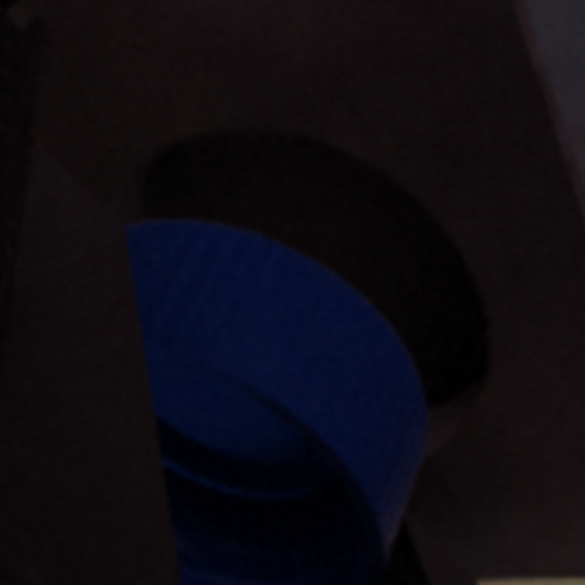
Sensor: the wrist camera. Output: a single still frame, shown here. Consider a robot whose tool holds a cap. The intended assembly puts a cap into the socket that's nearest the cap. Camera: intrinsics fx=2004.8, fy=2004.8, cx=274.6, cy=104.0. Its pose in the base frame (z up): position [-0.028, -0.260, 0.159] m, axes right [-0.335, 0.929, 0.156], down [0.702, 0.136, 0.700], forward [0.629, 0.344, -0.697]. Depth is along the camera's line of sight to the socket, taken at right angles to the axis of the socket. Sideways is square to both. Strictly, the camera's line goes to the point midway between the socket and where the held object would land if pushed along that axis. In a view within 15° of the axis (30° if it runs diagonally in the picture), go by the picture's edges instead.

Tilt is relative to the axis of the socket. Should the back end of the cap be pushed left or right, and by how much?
Left, 5°
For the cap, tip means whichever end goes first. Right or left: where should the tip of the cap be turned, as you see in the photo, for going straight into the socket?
right
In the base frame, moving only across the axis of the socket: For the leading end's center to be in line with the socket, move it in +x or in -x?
+x
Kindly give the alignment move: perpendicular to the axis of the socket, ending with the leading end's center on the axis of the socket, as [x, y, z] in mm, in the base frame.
[1.9, 0.6, 0.5]
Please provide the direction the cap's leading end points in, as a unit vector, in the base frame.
[-0.10, 0.48, -0.87]
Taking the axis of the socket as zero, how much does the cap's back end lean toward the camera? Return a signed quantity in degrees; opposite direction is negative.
-8
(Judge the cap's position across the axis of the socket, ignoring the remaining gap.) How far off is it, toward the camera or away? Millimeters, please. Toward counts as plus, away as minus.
+2 mm
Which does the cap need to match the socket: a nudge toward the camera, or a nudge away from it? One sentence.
It needs a nudge away from the camera.
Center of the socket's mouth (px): (288, 310)
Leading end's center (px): (240, 362)
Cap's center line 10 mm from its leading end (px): (191, 458)
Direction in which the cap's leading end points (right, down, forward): [0.34, -0.61, 0.71]
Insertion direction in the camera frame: [0.37, -0.47, 0.80]
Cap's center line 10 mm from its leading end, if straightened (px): (187, 440)
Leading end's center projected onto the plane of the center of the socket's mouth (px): (288, 289)
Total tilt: 10°
